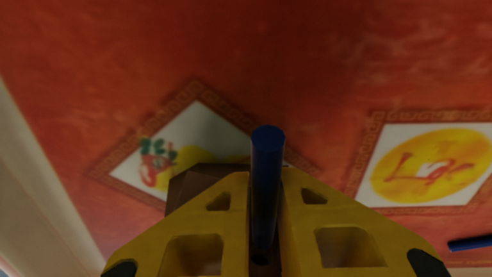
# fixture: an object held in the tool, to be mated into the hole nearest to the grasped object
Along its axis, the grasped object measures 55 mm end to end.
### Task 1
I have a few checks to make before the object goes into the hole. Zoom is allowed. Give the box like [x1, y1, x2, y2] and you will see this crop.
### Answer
[210, 167, 320, 277]
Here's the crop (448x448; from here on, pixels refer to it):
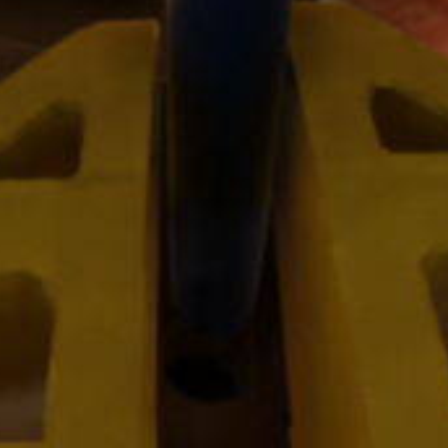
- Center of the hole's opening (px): (209, 350)
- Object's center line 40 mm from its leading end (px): (228, 34)
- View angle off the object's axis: 21 degrees
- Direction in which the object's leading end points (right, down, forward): [0.02, 0.59, 0.80]
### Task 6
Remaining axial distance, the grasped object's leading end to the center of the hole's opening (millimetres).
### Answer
Can't tell exactly from nearly end-on: roughly 0 to 6 mm. A side view would settle it.
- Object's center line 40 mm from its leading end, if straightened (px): (265, 109)
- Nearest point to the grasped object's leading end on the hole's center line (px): (211, 343)
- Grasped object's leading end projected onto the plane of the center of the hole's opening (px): (212, 304)
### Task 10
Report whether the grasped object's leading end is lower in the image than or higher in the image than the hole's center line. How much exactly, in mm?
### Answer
Higher, 3.6 mm
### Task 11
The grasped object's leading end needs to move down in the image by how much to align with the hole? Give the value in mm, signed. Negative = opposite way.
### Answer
3.6
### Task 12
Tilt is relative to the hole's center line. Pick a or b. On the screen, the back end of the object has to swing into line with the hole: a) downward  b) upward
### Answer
a
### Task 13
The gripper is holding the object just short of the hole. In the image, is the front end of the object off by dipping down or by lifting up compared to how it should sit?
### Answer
down
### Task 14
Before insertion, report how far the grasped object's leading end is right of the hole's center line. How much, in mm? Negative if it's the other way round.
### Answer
0.3
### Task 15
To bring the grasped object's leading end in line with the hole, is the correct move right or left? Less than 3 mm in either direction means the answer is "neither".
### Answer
neither
